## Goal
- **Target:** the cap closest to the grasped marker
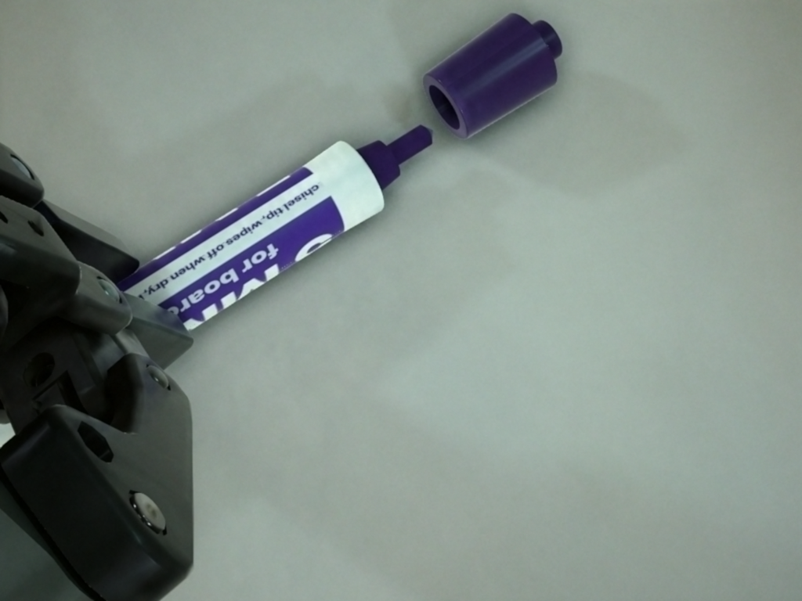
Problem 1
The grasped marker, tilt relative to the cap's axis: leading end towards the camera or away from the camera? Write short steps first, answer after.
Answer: If it were straight, the grasped marker would be seen about 74° from end-on
It's seen about 70° from end-on
Its tail end leans 74 - 70 = 4° towards the camera, so its leading end points away from the camera
Final answer: Away
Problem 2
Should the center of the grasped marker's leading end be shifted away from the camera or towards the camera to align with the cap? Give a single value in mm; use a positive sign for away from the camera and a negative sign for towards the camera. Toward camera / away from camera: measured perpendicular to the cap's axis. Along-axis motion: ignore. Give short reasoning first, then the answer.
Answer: Leading end at [432, 130], cap at [444, 107]
Gap along the axis ≈ 4.9 mm
Pushed straight in, it lands at [451, 118]
Its miss has a component of 0.1 px away from the camera
Scale that way ≈ 1.38 px/mm
Offset = 0.1 / 1.38 = 0.1 mm
Final answer: -0.1
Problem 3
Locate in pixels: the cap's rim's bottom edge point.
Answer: [458, 129]
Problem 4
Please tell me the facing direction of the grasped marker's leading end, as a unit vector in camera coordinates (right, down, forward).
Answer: [0.80, -0.54, 0.25]
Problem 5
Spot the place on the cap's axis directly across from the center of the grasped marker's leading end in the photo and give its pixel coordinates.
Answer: [426, 119]
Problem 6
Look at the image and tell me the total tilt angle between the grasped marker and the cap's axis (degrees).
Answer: 4
